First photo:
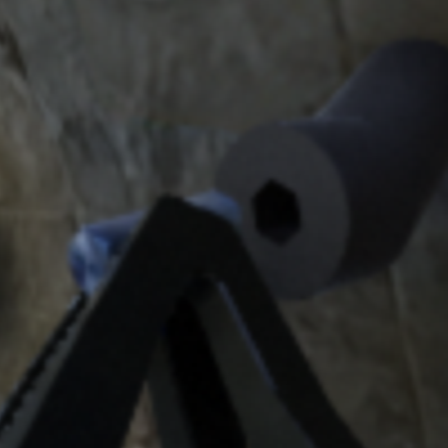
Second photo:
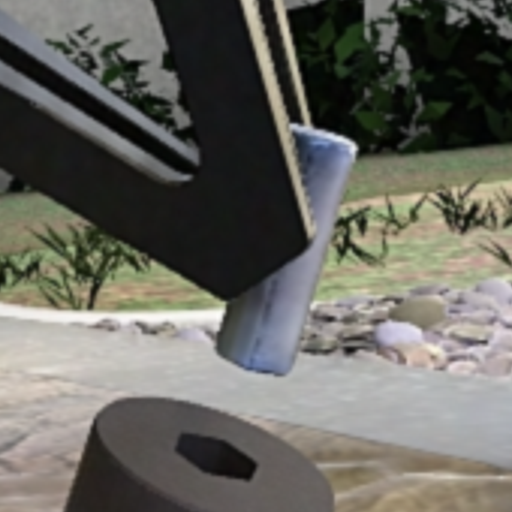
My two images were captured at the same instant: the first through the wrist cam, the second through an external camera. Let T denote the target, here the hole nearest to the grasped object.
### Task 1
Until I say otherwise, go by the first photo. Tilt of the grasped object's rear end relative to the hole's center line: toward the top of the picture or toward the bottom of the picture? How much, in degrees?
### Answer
down, 4°
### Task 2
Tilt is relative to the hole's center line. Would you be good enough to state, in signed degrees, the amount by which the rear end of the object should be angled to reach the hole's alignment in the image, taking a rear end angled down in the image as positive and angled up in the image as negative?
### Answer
-4°
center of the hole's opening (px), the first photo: [276, 213]
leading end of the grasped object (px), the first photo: [222, 221]
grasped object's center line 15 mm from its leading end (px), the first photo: [159, 241]
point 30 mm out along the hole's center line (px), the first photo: [153, 239]
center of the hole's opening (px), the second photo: [215, 456]
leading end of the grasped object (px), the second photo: [253, 360]
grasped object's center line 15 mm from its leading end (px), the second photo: [285, 248]
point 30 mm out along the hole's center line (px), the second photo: [291, 242]
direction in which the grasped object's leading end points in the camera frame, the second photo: [-0.24, 0.95, 0.21]
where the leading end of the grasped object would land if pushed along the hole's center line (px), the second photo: [218, 458]
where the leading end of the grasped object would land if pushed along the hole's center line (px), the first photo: [275, 209]
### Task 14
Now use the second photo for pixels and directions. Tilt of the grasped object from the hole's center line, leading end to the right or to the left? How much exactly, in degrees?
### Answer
right, 4°
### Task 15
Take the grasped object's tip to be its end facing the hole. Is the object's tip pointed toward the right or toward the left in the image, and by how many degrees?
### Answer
Toward the right, 4°
